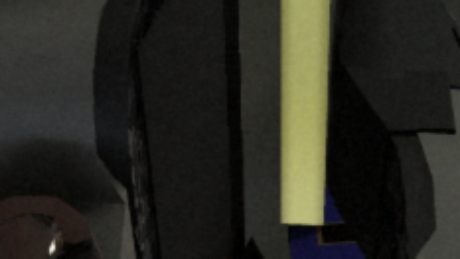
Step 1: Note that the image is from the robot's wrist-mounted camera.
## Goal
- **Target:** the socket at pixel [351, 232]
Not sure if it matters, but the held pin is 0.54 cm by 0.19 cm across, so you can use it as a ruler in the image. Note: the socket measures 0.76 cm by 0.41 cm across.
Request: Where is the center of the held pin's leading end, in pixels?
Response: (302, 218)

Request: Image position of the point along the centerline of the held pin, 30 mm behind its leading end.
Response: (305, 34)

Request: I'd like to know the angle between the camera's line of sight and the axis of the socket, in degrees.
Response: 56°

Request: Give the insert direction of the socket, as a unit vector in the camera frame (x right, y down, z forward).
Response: [0.05, 0.93, 0.37]

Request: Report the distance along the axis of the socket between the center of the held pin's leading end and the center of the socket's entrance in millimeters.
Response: 1.1 mm

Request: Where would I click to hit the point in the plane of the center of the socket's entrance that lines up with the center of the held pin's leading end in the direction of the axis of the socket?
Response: (303, 226)

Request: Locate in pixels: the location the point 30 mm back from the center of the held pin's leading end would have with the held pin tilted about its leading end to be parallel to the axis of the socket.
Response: (292, 5)

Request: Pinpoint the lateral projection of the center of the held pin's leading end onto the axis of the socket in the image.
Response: (351, 224)

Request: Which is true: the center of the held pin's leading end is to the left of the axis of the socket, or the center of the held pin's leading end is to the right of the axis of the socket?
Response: left

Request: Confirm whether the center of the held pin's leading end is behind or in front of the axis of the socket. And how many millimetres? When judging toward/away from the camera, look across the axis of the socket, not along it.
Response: behind, 1.7 mm

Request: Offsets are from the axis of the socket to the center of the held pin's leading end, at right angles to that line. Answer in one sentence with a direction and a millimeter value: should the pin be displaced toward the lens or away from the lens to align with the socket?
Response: It should be displaced 1.7 mm toward the lens.

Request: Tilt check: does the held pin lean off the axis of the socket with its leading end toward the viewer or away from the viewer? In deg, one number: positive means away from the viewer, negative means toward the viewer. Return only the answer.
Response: 13

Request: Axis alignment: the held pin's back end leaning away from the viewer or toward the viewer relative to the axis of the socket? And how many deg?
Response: toward, 13°
